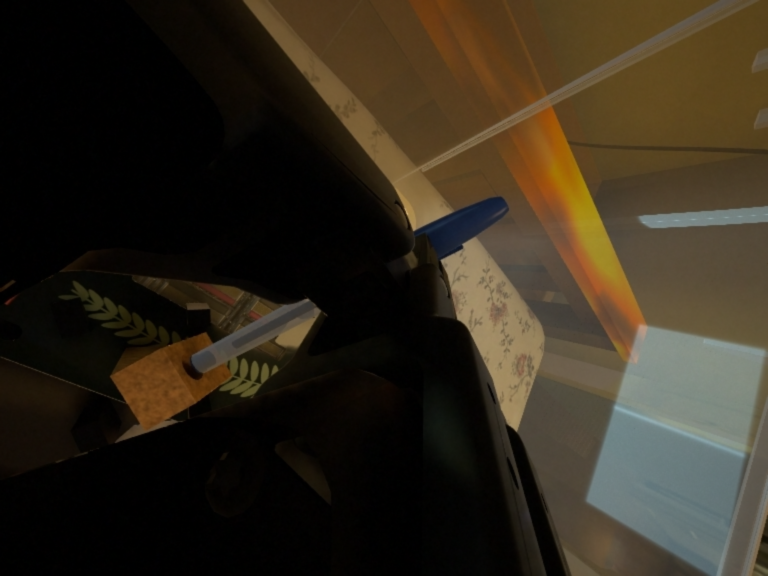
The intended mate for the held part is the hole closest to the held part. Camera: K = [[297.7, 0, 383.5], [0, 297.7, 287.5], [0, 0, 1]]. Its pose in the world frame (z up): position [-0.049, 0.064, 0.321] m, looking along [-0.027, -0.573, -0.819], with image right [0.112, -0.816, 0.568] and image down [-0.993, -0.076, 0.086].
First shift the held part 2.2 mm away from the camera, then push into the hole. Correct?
Not yet. Swing the held part's back end 16.4 degrees away from the camera, pivoting on its leading end. Then make that move, and slide it straight in.
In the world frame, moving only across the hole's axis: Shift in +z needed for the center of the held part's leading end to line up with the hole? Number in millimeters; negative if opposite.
-1.9
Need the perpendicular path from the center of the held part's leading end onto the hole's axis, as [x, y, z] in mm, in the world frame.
[0.2, -1.1, -1.9]
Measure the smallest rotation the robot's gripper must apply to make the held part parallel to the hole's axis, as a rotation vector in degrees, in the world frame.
[13, 9, -4]
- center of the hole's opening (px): (192, 366)
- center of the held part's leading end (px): (196, 364)
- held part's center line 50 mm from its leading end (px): (282, 319)
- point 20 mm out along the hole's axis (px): (231, 344)
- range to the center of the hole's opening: 16.4 cm
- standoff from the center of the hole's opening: 3.1 mm
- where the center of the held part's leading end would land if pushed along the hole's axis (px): (189, 368)
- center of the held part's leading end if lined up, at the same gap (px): (198, 363)
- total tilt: 16.4 degrees
